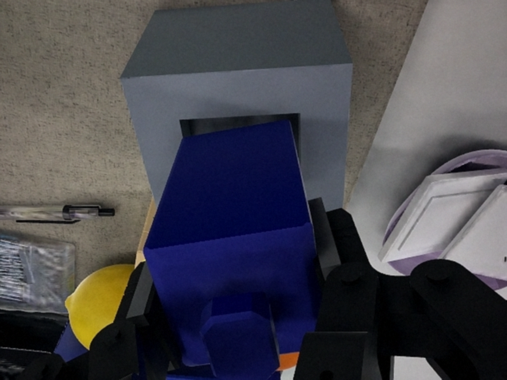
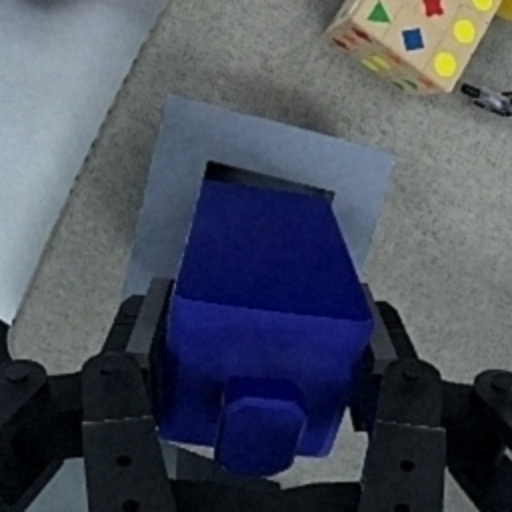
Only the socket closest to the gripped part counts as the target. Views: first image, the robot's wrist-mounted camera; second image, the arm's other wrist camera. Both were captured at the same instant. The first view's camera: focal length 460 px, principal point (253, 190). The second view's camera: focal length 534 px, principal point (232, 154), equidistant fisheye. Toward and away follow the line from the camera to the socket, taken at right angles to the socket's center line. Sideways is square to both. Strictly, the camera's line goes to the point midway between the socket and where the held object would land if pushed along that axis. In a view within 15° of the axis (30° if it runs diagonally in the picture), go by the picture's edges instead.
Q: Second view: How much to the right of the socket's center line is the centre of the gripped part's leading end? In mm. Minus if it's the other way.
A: -0.6

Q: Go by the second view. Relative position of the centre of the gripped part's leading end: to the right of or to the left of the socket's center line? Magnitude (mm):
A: left, 0.6 mm

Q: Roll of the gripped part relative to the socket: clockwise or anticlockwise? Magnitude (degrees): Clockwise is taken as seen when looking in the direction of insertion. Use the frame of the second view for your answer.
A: anticlockwise, 6.2°

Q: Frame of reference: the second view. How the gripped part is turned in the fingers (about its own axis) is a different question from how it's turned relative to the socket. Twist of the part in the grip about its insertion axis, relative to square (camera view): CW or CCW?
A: CW

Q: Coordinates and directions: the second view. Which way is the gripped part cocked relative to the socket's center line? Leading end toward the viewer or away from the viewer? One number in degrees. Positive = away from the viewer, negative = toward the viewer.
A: -8.3

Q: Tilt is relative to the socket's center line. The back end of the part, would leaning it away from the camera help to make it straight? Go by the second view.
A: No
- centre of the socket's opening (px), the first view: (244, 164)
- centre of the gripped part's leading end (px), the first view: (245, 176)
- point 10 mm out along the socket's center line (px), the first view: (243, 179)
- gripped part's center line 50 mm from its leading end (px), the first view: (243, 244)
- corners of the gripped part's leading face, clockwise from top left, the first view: (181, 136), (289, 117), (304, 212), (206, 227)
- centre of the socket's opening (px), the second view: (255, 239)
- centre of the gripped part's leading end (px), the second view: (256, 245)
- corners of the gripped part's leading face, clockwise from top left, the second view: (202, 178), (329, 196), (304, 305), (187, 289)
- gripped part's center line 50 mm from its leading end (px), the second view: (257, 323)
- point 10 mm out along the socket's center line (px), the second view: (258, 246)
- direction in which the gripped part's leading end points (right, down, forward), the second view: [0.03, -0.27, 0.96]
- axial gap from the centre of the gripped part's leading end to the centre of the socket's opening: 8.2 mm
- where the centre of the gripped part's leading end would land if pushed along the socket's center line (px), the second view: (254, 240)
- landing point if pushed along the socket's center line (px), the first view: (245, 164)
